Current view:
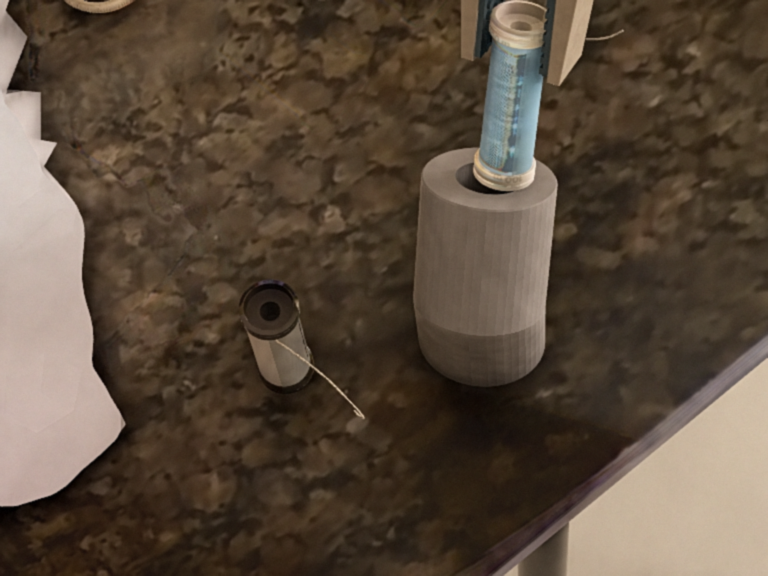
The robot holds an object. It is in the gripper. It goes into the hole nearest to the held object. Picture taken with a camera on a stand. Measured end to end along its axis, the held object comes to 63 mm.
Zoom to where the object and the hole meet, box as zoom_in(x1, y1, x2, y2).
zoom_in(370, 0, 680, 310)
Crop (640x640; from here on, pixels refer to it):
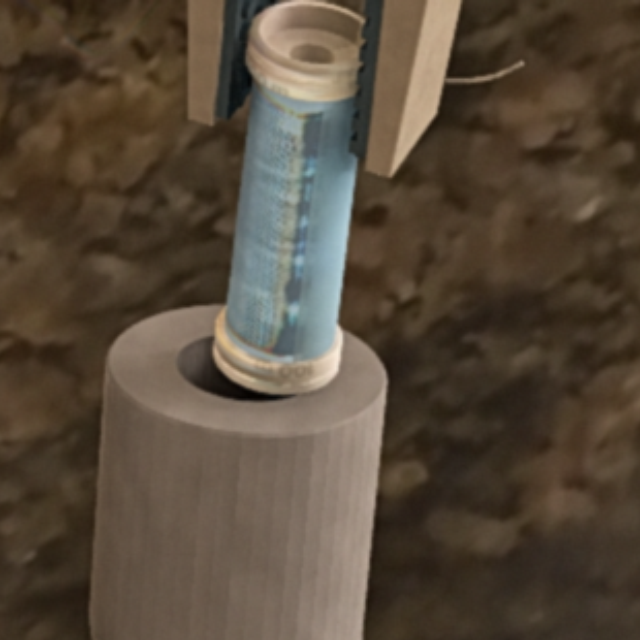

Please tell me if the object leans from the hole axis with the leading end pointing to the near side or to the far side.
far side

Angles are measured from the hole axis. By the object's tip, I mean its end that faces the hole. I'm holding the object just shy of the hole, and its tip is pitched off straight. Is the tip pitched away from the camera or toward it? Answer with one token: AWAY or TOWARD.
AWAY

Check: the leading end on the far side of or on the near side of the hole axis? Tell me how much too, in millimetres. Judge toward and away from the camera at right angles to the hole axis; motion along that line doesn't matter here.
0 mm

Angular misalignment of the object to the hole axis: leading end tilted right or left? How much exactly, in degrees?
left, 2°

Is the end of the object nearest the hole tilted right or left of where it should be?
left

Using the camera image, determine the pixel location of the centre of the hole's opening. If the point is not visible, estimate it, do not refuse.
[246, 367]

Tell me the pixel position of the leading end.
[275, 359]

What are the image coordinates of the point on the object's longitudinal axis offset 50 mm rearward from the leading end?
[307, 94]

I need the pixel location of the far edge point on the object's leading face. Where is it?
[278, 323]

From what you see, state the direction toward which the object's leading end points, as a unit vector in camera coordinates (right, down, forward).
[-0.07, 0.79, 0.61]

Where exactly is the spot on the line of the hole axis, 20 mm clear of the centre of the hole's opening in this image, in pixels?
[256, 255]

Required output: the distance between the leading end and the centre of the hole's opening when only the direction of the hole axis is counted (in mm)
1 mm

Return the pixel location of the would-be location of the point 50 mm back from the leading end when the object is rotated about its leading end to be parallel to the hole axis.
[299, 73]

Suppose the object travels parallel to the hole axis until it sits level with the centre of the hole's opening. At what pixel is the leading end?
[274, 368]

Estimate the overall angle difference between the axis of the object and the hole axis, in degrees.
8°
